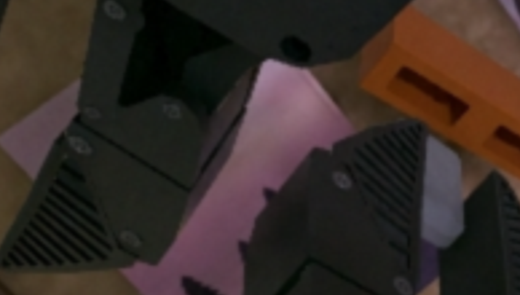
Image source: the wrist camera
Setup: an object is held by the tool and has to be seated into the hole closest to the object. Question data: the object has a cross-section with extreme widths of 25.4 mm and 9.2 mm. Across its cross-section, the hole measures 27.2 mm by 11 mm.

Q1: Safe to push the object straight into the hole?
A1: No. Tilt the object's back end 7 degrees farther from the camera, pivoting on its leading end. Turn it 2 degrees counterclockwise, as seen from its back end. Shift the object 2.6 mm right and 12.1 mm closer to the camera. Then guide it straight in.
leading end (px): (421, 144)
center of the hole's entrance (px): (428, 97)
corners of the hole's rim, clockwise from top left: (403, 64), (471, 106), (451, 128), (383, 88)
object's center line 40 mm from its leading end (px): (424, 218)
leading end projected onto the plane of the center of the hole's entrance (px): (421, 127)
